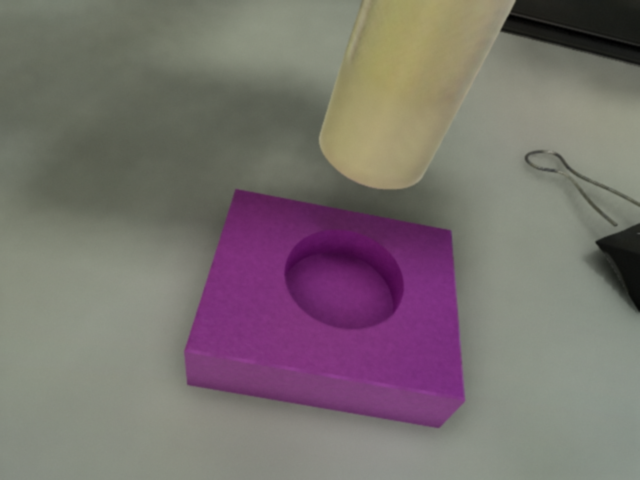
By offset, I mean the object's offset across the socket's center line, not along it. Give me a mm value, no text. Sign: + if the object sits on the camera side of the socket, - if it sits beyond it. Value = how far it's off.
-24
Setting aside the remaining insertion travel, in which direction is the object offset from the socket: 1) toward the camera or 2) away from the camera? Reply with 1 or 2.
2
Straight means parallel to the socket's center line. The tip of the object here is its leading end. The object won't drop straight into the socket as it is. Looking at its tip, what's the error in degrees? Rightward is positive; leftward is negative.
-4.4°
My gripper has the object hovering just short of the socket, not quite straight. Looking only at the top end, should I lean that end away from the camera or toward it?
Toward the camera.
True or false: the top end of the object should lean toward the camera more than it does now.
True
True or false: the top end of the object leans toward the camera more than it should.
False
